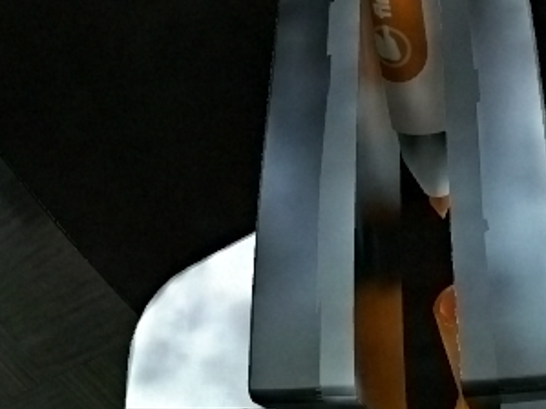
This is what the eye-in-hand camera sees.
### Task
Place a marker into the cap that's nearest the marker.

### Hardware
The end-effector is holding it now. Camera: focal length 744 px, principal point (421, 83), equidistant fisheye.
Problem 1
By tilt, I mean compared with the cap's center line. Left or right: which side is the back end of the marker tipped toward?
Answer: Right
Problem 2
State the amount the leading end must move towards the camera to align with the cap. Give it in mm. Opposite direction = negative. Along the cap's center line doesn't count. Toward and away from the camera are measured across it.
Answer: -4.2
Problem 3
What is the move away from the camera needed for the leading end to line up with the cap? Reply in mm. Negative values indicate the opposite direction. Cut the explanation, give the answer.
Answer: 4.2
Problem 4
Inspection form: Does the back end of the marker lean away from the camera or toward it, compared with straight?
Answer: The back end leans 11° toward the camera.
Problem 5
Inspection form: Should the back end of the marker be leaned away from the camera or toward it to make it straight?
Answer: The back end should be leaned 11° away from the camera.
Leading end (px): (443, 219)
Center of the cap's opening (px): (470, 300)
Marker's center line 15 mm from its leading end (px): (428, 113)
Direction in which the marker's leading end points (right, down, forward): [0.13, 0.84, 0.52]
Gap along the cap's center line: 16.0 mm
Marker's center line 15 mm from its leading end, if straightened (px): (411, 104)
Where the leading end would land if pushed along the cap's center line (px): (472, 321)
